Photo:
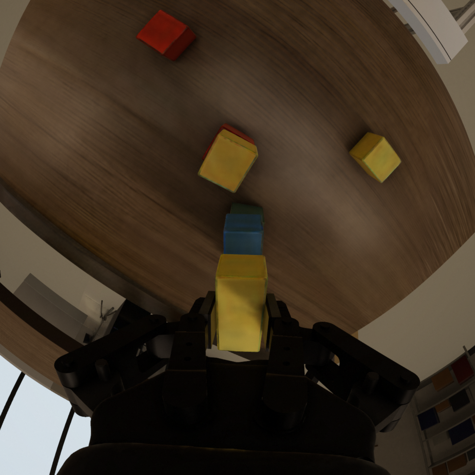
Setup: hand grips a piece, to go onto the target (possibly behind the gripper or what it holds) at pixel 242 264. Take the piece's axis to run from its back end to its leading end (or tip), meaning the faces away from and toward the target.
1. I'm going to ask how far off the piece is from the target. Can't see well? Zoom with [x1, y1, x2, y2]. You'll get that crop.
[190, 200, 350, 360]
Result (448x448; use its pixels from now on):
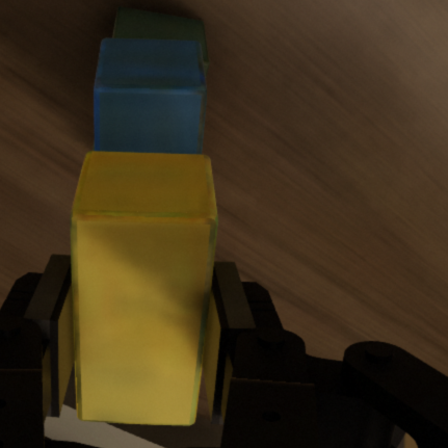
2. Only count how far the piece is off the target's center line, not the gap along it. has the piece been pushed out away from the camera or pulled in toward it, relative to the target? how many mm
pushed out away from the camera, 4.5 mm
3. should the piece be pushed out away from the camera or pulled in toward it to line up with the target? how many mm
pulled in toward the camera, 4.5 mm
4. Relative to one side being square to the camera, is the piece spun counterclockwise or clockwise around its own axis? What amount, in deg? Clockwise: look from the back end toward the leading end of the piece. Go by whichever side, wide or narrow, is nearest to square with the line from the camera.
0 deg
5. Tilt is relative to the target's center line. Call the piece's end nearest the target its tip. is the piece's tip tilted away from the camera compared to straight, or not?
yes
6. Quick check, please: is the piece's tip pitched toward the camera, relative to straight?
No
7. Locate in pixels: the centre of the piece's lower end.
(143, 260)
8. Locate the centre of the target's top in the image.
(146, 181)
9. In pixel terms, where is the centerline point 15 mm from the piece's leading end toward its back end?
(141, 296)
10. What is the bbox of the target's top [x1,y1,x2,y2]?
[90, 87, 206, 257]
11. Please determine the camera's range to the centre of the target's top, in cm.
18.5 cm
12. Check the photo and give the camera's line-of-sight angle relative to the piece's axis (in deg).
35 deg
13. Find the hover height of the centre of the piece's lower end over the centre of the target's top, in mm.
26.6 mm
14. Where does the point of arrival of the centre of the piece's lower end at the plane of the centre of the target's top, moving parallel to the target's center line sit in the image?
(146, 193)
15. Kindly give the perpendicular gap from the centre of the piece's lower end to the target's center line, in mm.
4.5 mm
